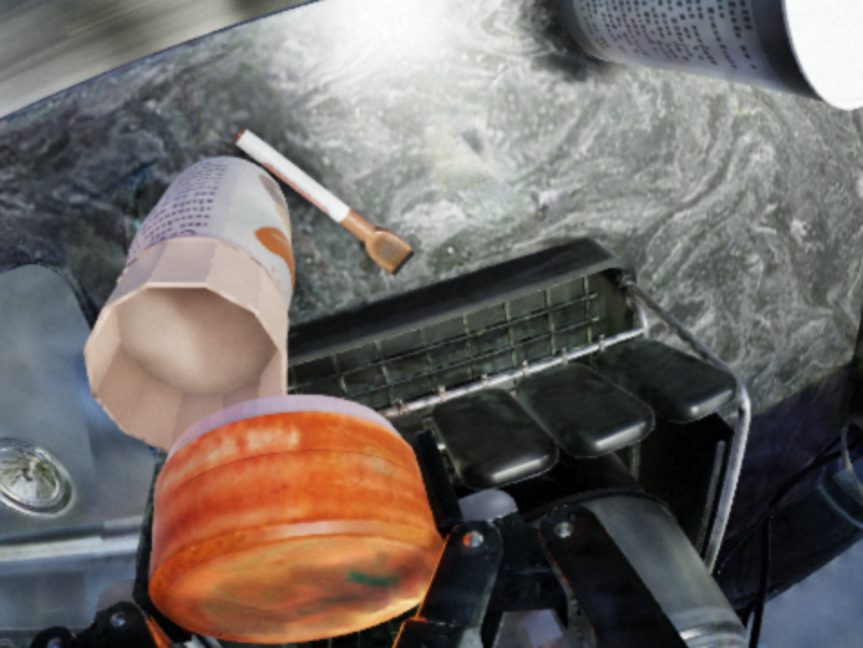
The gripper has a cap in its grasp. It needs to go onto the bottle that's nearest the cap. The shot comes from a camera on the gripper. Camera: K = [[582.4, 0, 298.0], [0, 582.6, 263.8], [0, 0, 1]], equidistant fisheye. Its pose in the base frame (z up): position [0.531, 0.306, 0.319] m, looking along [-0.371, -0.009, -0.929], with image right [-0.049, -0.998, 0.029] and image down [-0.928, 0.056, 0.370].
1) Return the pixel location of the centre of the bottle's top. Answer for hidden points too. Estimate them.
(183, 375)
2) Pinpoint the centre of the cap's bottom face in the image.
(285, 473)
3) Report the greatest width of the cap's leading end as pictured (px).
240 px
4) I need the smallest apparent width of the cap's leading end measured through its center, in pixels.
135 px
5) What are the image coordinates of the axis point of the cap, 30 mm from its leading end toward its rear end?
(298, 570)
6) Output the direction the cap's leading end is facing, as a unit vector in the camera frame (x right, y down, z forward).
[-0.12, -0.58, 0.81]
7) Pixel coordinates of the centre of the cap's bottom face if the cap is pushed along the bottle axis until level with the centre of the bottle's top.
(284, 410)
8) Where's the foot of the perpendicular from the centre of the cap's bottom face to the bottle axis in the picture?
(168, 435)
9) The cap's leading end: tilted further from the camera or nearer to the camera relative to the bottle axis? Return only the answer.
nearer
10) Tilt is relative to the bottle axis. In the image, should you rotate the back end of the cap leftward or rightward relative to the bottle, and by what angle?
Leftward, 7°
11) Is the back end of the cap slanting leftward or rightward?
It slants rightward.
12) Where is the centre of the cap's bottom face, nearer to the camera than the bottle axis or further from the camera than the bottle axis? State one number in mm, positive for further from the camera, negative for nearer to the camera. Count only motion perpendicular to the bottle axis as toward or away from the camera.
8.7
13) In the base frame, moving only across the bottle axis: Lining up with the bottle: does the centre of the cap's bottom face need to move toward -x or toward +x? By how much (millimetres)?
+x, 14.9 mm
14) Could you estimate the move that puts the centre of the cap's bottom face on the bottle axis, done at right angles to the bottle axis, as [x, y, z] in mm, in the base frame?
[14.9, 30.2, 0.0]
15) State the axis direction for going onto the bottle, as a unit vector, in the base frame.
[0.00, 0.00, -1.00]
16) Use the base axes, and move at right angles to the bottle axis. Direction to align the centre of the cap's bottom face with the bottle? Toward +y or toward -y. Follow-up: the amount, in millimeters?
+y, 30.2 mm
